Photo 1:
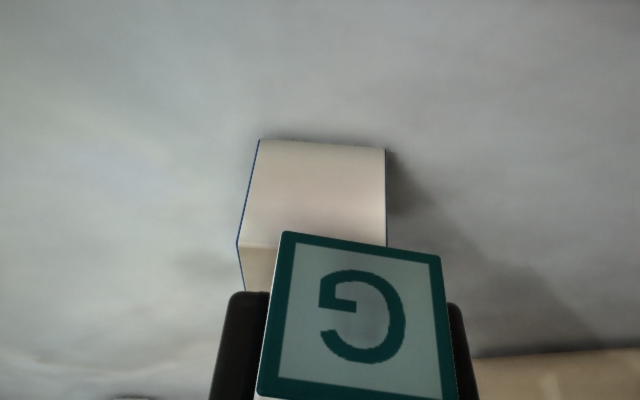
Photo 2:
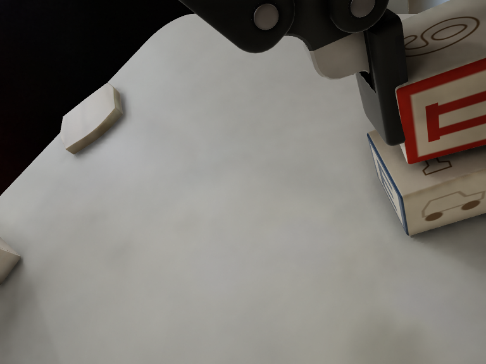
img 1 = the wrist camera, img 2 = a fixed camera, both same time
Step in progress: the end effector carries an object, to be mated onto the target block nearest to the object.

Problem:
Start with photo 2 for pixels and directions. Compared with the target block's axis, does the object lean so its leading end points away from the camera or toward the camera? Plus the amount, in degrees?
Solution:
Toward, 5°
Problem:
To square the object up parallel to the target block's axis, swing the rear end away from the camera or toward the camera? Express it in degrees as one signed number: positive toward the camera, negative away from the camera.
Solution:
5
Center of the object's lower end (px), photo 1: (346, 284)
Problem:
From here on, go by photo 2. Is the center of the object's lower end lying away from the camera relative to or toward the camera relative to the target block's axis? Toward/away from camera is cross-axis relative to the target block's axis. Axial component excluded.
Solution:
Away
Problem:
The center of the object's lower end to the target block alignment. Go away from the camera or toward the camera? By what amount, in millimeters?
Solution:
Toward, 9 mm
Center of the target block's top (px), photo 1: (309, 287)
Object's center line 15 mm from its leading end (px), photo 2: (443, 81)
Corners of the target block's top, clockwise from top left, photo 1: (233, 244), (389, 257), (371, 322), (246, 311)
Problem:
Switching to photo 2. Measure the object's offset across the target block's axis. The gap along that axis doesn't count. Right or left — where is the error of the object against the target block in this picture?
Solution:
Right
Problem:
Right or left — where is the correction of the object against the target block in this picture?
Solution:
Left
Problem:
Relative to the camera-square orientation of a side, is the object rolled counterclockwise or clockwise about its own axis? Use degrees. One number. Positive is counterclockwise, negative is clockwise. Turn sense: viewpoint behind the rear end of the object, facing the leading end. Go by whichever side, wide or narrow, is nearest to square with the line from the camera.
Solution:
17
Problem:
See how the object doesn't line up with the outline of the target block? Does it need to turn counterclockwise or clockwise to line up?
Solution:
counterclockwise
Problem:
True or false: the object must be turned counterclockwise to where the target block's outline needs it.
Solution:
True
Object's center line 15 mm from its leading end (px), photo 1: (343, 354)
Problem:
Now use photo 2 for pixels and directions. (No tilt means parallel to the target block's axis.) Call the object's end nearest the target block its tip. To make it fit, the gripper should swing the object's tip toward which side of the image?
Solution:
Left
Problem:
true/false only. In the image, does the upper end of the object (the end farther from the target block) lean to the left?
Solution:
true
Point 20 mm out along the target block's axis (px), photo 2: (428, 100)
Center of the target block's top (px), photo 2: (429, 144)
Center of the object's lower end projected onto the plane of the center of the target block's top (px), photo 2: (444, 122)
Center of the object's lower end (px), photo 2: (445, 118)
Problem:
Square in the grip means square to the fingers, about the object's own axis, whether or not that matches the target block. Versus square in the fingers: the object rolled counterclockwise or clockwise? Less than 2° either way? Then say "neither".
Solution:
Clockwise
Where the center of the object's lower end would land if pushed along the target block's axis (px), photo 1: (346, 277)
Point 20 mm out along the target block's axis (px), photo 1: (300, 381)
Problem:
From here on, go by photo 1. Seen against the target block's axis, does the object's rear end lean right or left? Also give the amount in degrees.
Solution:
0°
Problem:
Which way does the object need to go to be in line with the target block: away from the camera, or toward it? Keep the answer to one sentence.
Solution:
It needs to go away from the camera.
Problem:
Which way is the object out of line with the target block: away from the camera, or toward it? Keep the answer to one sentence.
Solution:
It is out of line toward the camera.
